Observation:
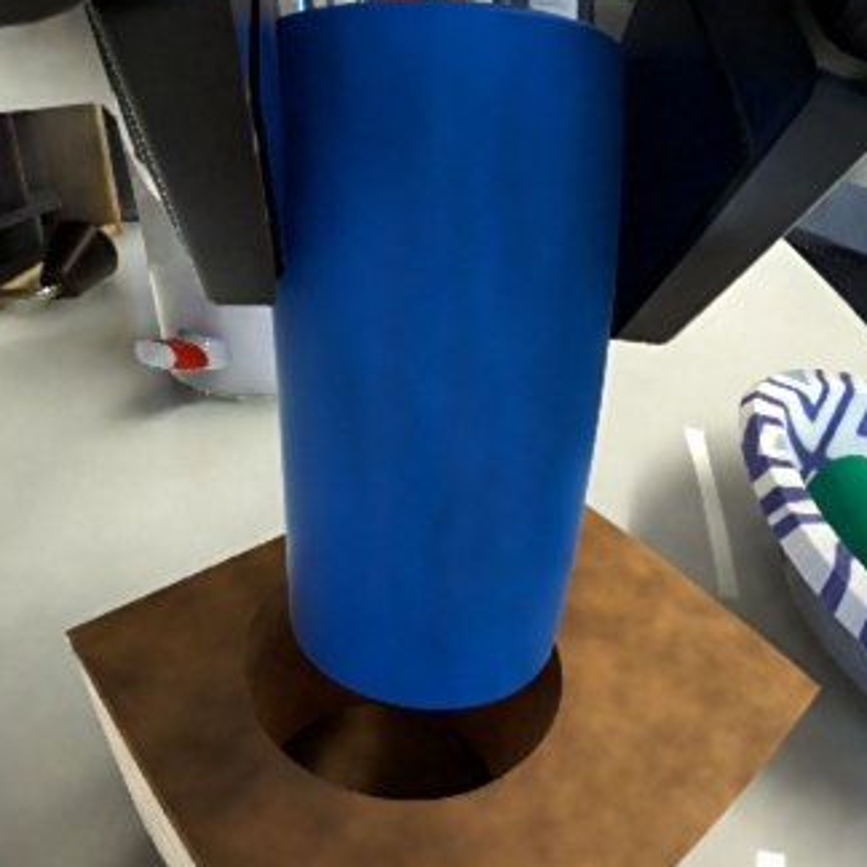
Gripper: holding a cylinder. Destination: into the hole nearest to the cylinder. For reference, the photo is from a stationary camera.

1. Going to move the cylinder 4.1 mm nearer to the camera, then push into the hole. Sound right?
Not yet. Tilt the cylinder's top 8.7° nearer to the camera, pivoting on its leading end. Then make that move, and slide it straight in.
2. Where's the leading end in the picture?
(422, 616)
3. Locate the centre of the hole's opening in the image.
(404, 655)
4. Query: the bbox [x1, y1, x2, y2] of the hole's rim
[242, 546, 561, 800]
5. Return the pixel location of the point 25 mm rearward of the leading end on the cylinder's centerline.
(441, 408)
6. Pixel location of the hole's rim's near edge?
(378, 798)
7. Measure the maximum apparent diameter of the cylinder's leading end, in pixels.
264
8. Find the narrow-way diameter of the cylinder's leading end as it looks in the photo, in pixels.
166
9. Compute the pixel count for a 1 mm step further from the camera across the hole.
6.8
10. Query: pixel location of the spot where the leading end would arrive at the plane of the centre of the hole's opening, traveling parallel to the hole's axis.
(420, 630)
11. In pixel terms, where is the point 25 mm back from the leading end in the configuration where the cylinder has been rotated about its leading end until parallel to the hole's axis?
(446, 426)
